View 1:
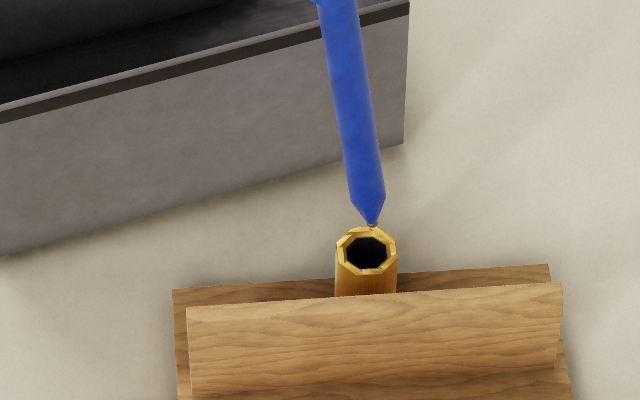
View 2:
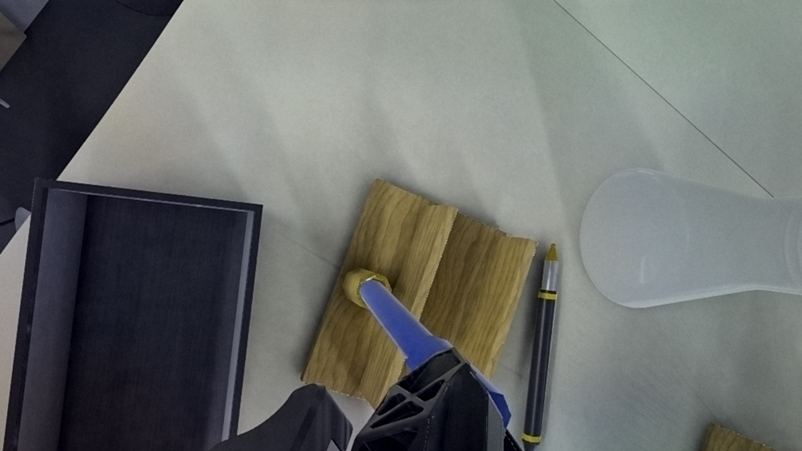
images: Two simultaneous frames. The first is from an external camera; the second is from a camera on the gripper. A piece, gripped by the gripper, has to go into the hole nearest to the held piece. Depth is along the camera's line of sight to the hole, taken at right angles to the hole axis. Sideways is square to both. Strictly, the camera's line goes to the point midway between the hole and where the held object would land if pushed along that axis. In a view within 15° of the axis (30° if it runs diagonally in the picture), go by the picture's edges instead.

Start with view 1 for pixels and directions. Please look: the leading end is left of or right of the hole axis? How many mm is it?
right, 2 mm

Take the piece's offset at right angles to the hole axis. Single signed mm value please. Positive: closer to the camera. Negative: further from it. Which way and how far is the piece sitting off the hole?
-7

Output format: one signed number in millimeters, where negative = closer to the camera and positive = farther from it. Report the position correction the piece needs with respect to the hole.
-7

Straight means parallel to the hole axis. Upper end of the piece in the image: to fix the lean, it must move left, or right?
right
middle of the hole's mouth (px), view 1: (366, 250)
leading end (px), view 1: (373, 225)
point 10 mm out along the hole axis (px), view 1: (367, 229)
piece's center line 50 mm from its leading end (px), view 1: (354, 112)
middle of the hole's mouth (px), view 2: (373, 291)
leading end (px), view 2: (364, 283)
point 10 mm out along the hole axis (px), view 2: (379, 294)
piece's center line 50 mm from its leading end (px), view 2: (390, 313)
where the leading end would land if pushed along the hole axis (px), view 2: (363, 282)
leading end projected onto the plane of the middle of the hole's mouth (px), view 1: (372, 231)
